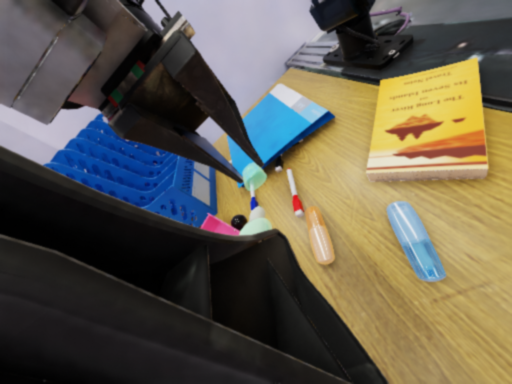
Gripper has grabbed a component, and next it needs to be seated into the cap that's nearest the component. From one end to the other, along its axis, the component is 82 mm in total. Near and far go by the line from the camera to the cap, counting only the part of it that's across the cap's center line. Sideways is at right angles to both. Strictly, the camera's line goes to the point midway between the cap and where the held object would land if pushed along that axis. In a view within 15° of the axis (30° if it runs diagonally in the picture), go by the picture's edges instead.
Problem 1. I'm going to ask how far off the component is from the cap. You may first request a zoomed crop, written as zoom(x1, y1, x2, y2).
zoom(220, 160, 320, 260)
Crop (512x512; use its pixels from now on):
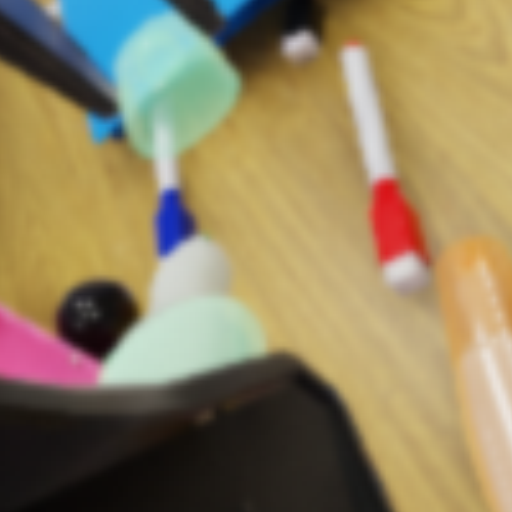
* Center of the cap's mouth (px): (183, 110)
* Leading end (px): (198, 240)
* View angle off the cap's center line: 26.2°
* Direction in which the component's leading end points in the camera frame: [0.08, -0.41, 0.91]
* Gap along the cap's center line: 36 mm
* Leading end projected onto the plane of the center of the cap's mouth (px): (161, 146)
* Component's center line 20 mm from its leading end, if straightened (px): (225, 310)
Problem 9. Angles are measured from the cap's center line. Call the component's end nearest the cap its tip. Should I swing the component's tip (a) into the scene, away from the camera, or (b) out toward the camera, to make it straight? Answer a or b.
b
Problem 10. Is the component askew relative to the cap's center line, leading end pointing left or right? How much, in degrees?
13.7° right
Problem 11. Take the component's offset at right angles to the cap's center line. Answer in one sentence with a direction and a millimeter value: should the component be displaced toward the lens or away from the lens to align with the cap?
It should be displaced 5 mm toward the lens.
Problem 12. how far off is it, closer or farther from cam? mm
farther, 5 mm
